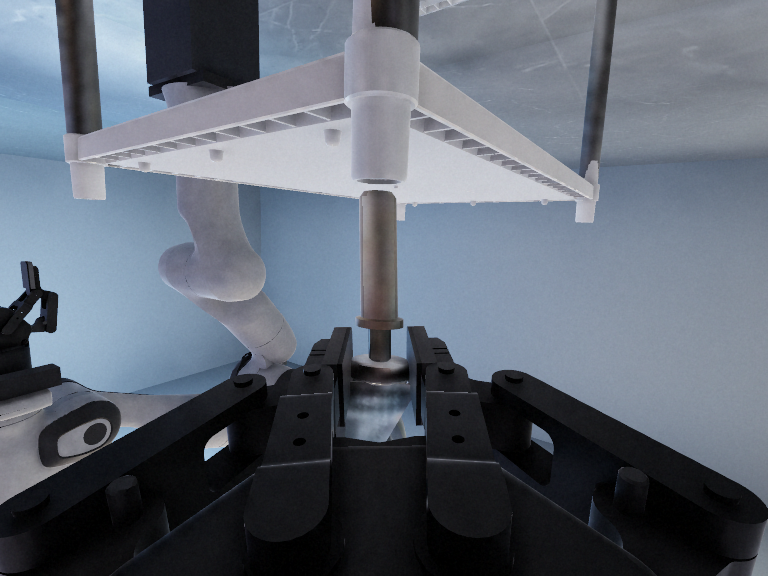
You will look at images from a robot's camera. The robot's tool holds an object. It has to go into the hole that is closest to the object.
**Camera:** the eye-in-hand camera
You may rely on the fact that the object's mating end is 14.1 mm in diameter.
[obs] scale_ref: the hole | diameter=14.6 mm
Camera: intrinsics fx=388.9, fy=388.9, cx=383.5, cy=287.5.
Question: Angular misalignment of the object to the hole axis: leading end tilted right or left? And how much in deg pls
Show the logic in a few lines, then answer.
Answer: Leading end at (377, 191)
50 mm back along its center line: (375, 323)
If it were straight, that would be at (374, 323)
The difference has a component of 0.9 px right
At about 2.58 px/mm, that's 0.9 / 2.58 = 0.3 mm
Its rear end leans asin(0.3 / 50) = 0° that way
=> 0°
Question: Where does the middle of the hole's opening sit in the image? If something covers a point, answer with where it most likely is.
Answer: (379, 181)
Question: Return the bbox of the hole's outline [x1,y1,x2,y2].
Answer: [358, 178, 400, 184]
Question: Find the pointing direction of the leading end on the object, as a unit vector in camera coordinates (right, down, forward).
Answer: [0.02, -0.99, -0.15]
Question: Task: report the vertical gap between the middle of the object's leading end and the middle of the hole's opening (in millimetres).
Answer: 3.1
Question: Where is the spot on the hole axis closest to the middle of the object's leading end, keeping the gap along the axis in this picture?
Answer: (378, 190)
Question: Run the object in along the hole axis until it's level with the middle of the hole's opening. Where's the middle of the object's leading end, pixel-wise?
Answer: (377, 182)
